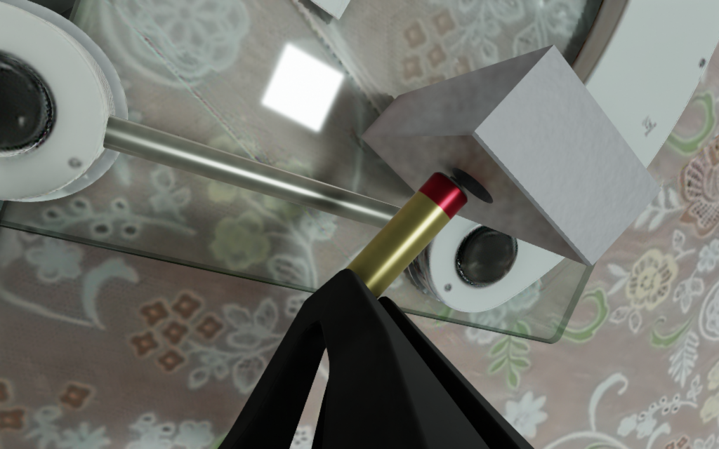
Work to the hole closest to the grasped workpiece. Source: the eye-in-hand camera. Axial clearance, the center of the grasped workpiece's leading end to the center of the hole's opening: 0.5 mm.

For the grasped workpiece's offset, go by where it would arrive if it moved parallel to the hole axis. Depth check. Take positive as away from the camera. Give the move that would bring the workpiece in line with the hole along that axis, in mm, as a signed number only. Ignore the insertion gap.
-4.5

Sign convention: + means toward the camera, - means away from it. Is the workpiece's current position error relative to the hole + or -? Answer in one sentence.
The error is -.

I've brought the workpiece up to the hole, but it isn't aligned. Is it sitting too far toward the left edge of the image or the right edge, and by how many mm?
The left edge, 3.3 mm

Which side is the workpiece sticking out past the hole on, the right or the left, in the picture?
left
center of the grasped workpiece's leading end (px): (456, 181)
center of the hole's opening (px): (472, 185)
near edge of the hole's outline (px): (477, 180)
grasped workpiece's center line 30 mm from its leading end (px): (368, 275)
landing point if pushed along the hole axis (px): (457, 179)
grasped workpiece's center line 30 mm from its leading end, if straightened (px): (369, 276)
